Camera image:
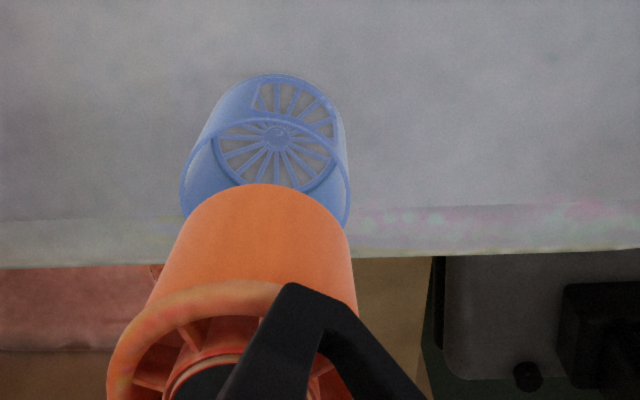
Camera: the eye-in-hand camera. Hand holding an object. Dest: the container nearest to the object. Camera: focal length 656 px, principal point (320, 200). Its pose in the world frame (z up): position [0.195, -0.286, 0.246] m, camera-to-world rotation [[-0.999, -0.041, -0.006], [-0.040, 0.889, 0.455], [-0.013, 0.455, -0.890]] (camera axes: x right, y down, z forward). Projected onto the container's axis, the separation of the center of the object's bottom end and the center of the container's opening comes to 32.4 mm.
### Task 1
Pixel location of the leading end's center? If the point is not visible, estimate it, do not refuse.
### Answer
(263, 260)

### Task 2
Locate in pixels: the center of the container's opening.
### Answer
(265, 199)

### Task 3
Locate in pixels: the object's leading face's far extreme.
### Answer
(251, 328)

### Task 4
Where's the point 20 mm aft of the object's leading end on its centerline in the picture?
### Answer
(257, 303)

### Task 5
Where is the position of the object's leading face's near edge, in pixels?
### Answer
(277, 184)

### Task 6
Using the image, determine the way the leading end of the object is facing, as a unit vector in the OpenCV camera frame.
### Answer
[0.00, -0.47, 0.88]

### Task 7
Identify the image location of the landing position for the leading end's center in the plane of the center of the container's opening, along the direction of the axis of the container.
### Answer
(272, 207)

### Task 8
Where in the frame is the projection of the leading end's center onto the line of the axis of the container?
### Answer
(254, 251)

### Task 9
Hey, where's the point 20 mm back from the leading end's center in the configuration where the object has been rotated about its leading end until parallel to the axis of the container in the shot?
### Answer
(256, 302)

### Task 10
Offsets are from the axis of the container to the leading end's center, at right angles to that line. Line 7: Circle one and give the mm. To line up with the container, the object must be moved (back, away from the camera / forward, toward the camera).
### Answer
Forward, toward the camera, 2.6 mm

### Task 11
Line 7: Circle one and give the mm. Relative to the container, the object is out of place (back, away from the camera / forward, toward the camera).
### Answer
Back, away from the camera, 2.6 mm

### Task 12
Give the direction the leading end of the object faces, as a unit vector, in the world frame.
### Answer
[0.01, -0.01, -1.00]

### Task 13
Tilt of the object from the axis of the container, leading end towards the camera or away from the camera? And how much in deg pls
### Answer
1° towards

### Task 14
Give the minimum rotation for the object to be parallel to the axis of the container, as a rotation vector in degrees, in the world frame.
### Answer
[1, 1, 0]

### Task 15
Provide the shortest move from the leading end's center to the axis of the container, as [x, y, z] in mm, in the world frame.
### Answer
[2.4, -3.0, 0.0]

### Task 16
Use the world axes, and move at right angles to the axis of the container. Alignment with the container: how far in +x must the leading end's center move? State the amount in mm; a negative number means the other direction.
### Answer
2.4

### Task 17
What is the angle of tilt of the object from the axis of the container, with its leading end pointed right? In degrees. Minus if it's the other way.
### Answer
-1
